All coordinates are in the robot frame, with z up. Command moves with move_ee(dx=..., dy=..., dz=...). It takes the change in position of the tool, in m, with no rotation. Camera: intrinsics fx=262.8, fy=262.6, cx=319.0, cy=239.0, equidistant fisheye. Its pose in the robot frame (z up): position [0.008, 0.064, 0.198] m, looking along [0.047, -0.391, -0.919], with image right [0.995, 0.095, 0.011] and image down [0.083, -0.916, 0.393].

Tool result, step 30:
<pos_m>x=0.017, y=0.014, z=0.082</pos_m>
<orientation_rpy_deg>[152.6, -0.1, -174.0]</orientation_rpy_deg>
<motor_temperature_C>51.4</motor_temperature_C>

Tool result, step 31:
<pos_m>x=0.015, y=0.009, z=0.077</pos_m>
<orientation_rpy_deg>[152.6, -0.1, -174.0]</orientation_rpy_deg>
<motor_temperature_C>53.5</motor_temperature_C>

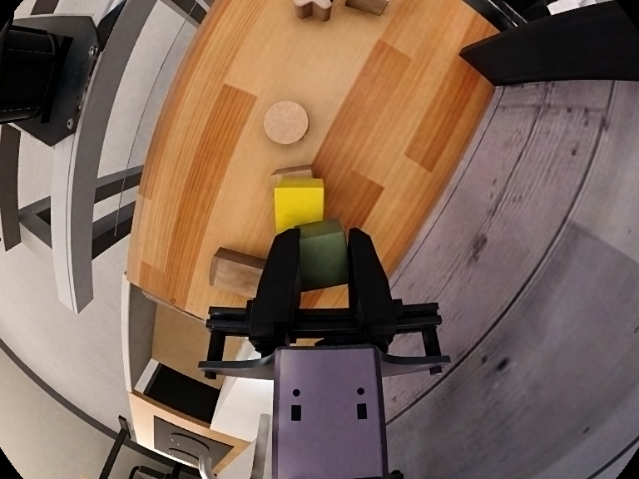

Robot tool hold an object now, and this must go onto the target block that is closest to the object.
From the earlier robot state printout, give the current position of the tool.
x=0.015, y=0.009, z=0.077

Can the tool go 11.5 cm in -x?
move_ee(dx=-0.115, dy=0.000, dz=0.000)

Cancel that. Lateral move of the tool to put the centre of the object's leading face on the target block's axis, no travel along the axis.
move_ee(dx=-0.014, dy=0.017, dz=0.000)
